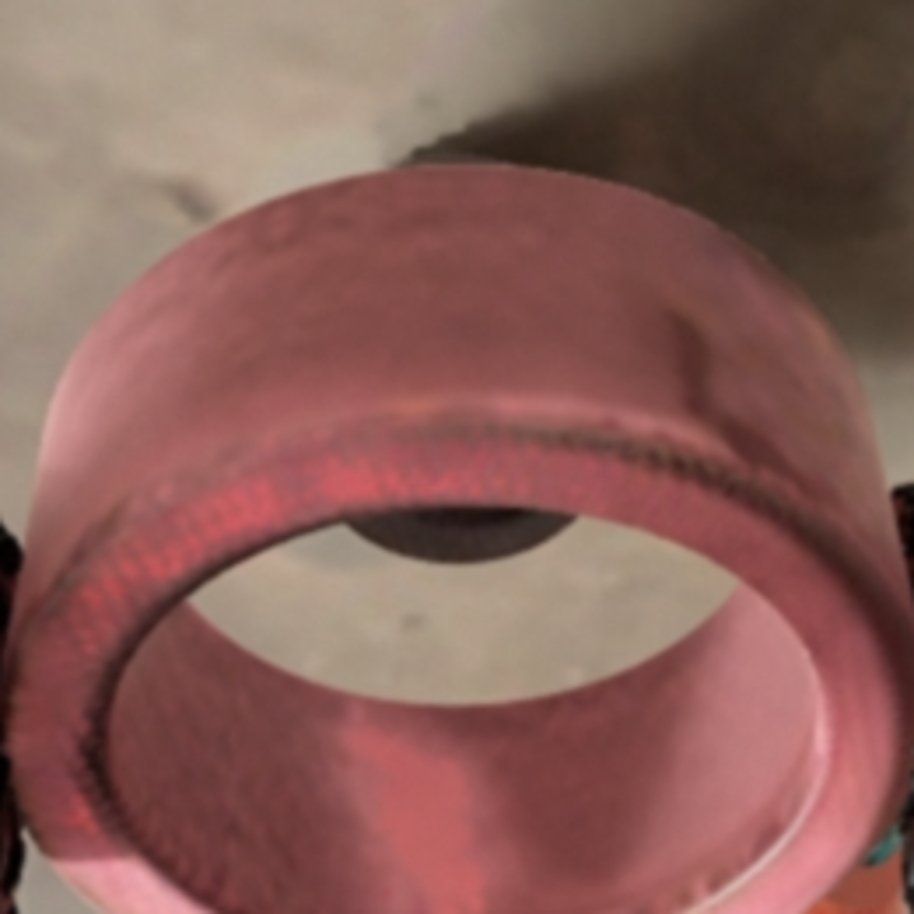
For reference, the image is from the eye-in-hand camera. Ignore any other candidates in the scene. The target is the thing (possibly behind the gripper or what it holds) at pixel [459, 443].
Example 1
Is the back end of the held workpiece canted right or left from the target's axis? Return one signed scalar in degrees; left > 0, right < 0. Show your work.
Leading end at (463, 494)
20 mm back along its center line: (468, 673)
If it were straight, that would be at (466, 645)
The difference has a component of 1.6 px right
At about 12.87 px/mm, that's 1.6 / 12.87 = 0.1 mm
Its back end leans asin(0.1 / 20) = 0° that way
So: 0

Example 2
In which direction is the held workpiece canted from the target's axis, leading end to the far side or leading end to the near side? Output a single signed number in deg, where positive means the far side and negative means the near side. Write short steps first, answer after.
Leading end at (463, 494)
20 mm back along its center line: (468, 673)
If it were straight, that would be at (466, 645)
The difference has a component of 30.4 px to the far side
At about 9.91 px/mm, that's 30.4 / 9.91 = 3.1 mm
Its back end leans asin(3.1 / 20) = 9° that way, so its leading end points to the near side
So: -9

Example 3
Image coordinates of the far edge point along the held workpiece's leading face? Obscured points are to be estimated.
(467, 755)

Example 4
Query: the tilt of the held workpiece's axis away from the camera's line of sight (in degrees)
44

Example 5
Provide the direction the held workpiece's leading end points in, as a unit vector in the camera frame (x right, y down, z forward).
[-0.06, -0.68, 0.73]

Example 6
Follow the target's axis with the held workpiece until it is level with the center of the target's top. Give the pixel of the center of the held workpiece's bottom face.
(462, 443)
